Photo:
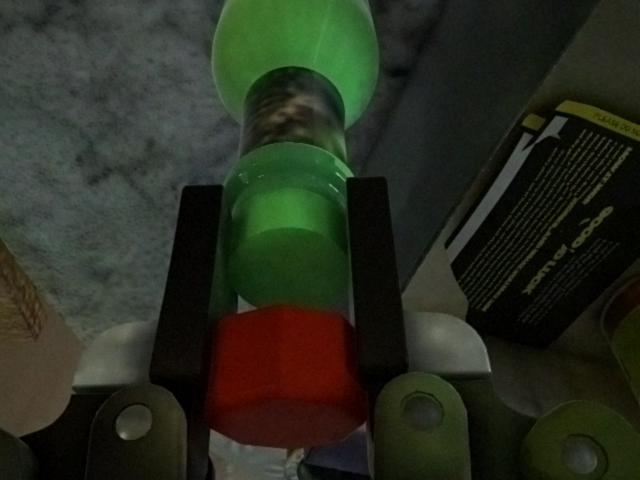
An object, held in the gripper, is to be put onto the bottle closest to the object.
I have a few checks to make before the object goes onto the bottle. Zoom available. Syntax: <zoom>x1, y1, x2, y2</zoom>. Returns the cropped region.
<zoom>120, 100, 490, 470</zoom>
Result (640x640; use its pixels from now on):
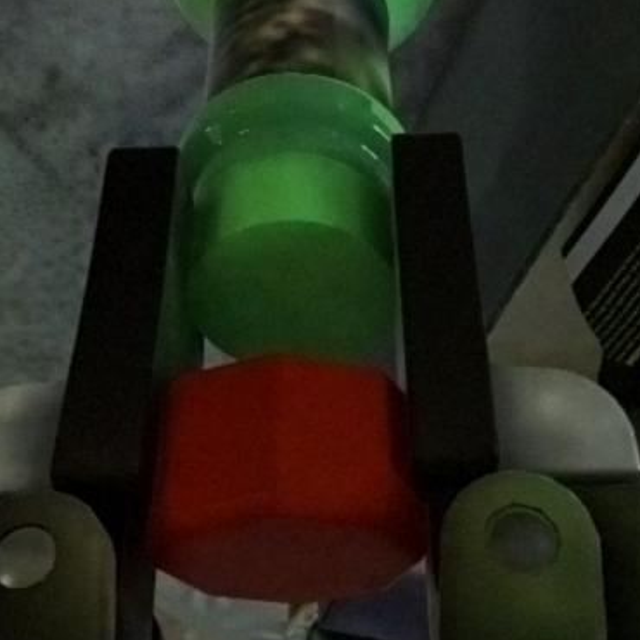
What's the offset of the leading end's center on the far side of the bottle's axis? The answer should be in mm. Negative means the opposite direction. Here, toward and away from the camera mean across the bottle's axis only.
0.2
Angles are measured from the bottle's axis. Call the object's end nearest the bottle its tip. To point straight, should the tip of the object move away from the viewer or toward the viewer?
away
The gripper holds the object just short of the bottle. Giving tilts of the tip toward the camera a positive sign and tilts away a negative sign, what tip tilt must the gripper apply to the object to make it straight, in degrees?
-14°
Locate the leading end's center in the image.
(288, 419)
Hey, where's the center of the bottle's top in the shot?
(293, 302)
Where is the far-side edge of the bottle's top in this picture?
(291, 375)
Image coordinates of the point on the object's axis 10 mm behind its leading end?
(287, 525)
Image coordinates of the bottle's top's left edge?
(185, 298)
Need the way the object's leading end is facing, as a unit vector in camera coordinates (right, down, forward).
[-0.02, -0.80, 0.59]
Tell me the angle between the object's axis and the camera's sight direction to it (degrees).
63°
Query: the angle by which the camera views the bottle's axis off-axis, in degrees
43°
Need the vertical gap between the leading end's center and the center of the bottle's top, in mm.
15.5 mm
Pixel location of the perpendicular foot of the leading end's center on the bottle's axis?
(289, 418)
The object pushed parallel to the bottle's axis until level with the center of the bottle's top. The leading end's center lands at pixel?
(292, 303)
